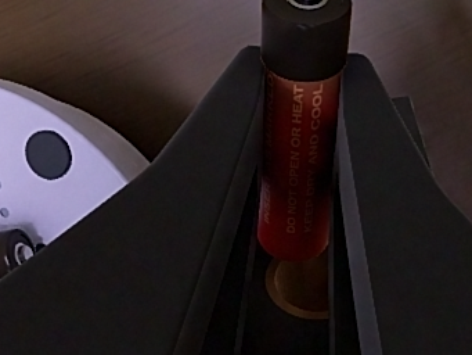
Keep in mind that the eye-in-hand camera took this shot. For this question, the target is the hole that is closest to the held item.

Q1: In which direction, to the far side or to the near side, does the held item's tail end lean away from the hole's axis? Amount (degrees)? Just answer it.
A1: Near side, 2°
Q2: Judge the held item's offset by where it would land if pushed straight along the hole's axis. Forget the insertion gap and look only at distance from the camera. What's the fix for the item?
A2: Move it toward the camera.
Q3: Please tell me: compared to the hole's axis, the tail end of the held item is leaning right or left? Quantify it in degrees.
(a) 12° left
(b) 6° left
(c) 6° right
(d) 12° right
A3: c
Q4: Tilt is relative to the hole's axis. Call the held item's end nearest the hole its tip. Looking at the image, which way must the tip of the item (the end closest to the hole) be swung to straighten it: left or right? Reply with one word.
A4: right
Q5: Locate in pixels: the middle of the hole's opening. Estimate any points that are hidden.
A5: [319, 277]
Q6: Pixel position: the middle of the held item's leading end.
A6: [293, 236]
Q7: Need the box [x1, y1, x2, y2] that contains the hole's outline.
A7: [274, 244, 364, 311]
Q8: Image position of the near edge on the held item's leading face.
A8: [295, 264]
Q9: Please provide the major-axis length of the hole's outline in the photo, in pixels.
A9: 90 px
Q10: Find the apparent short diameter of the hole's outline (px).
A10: 67 px
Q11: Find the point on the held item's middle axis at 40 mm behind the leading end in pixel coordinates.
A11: [306, 18]
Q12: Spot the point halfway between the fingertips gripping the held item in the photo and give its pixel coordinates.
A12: [303, 85]
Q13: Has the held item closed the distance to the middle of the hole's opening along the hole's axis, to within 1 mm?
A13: Yes
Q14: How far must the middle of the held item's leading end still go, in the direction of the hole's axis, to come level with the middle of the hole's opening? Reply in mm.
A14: 0.6 mm
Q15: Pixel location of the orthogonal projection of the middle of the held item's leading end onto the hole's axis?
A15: [319, 274]
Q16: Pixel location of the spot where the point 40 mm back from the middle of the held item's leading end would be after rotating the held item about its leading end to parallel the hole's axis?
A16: [271, 13]
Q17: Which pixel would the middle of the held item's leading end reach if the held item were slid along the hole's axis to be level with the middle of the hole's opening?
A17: [293, 239]
